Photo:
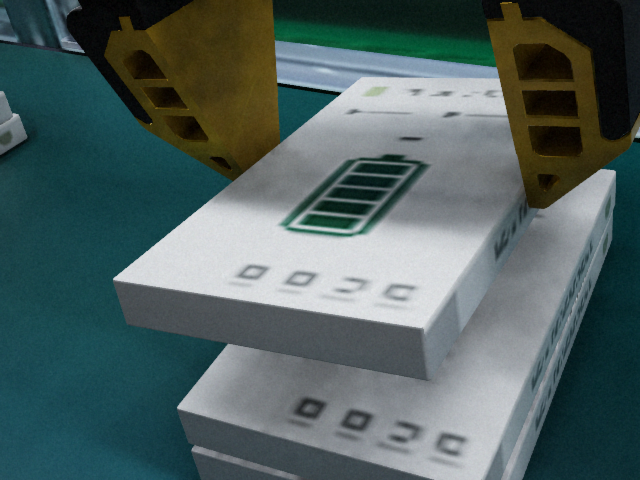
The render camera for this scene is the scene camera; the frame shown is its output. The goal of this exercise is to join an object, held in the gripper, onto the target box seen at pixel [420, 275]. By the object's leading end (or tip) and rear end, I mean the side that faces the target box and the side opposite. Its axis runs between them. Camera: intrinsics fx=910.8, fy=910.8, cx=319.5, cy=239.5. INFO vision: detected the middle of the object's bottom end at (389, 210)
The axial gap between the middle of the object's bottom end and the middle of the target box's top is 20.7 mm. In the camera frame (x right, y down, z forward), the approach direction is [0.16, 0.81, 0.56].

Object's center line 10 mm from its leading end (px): (385, 176)
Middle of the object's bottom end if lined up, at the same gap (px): (412, 213)
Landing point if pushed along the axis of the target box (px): (398, 271)
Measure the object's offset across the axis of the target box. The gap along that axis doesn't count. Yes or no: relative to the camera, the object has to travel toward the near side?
Yes
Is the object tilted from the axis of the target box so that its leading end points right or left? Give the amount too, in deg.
Right, 1°
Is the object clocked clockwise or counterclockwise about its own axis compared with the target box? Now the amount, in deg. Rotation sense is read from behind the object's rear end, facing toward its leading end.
Clockwise, 1°
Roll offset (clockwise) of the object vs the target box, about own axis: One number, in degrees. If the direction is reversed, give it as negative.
1
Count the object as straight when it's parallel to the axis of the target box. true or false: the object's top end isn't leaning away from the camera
false
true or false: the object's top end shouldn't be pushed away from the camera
true
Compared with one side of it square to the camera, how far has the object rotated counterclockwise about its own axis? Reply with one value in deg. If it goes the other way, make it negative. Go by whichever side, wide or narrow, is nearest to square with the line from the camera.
-28
